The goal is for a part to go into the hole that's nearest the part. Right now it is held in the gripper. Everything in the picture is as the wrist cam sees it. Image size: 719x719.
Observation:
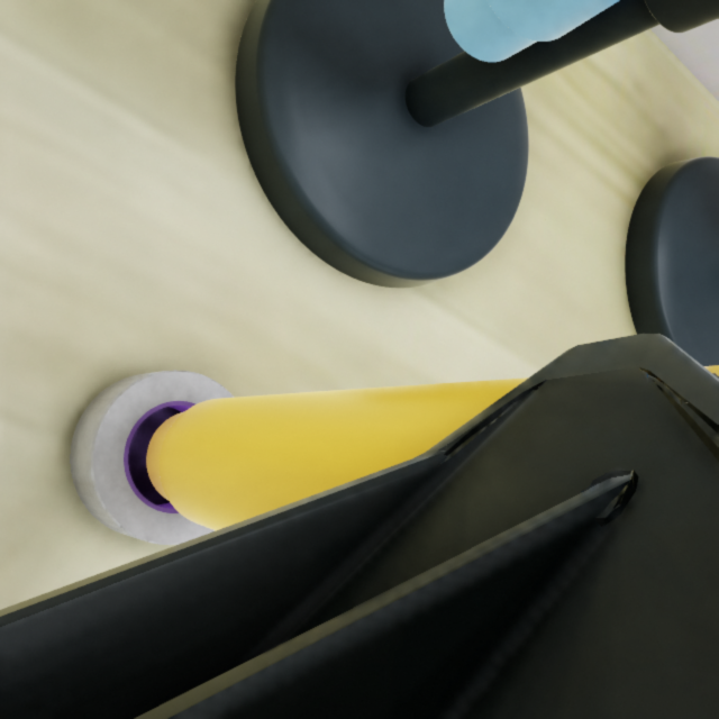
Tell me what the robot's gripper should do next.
Tilt the part's rear end 3° to the far side, pivoting on its leading end. Shift the part 2.2 mm to the near side. Then guide it straight in.
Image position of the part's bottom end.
(191, 458)
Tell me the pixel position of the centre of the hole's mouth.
(178, 456)
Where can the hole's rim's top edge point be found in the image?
(184, 405)
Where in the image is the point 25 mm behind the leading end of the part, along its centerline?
(231, 463)
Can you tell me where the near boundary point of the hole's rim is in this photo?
(128, 452)
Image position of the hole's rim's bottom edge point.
(172, 508)
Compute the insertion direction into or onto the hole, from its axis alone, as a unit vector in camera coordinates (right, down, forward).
[-0.58, 0.06, 0.81]
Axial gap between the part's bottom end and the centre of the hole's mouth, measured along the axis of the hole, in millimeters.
3.5 mm
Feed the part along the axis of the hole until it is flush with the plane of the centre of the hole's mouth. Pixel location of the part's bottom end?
(186, 457)
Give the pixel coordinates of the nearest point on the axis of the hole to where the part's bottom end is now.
(184, 457)
